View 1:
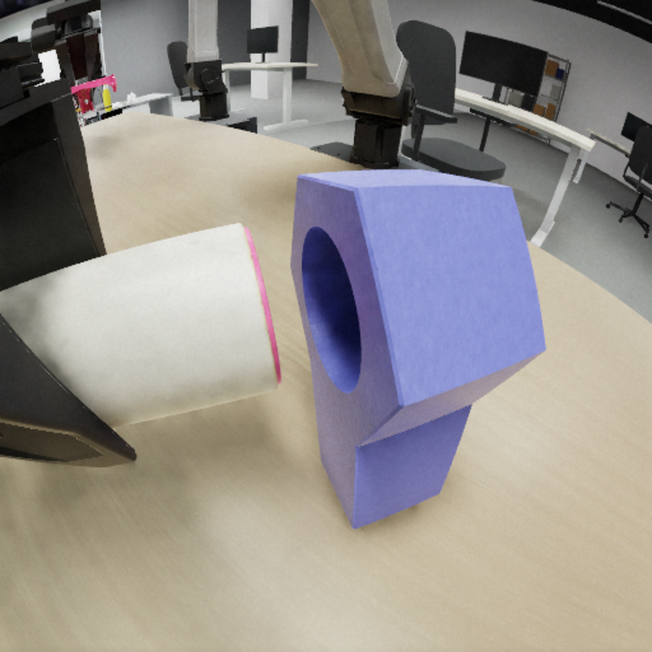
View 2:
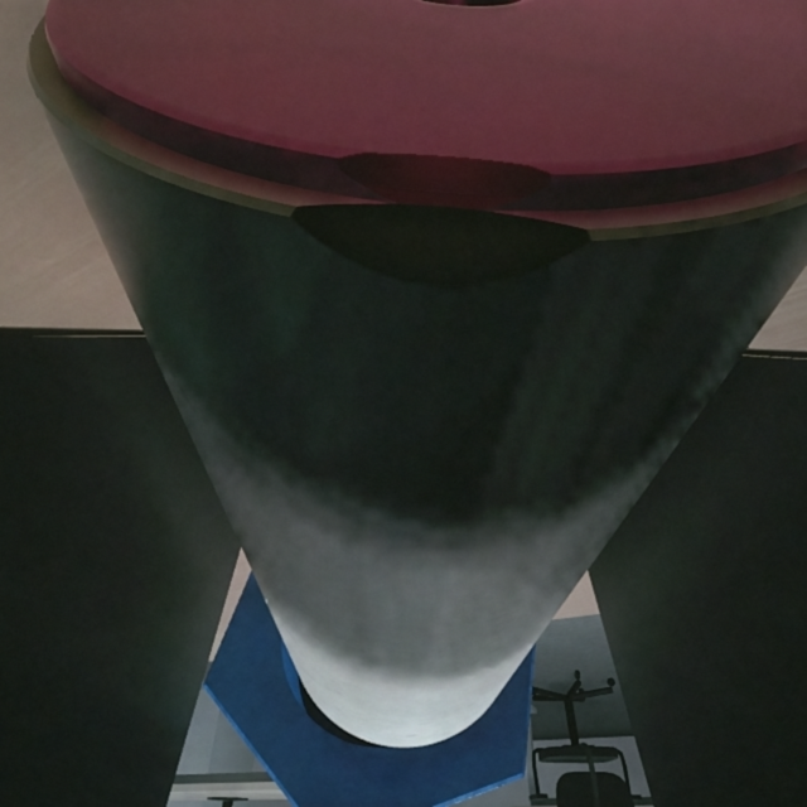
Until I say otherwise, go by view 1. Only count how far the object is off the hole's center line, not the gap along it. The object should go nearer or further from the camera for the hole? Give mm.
Nearer, 1.5 mm.
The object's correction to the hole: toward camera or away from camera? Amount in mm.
Toward camera, 1.5 mm.
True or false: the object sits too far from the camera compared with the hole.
True
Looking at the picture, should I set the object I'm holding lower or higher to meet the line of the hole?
lower
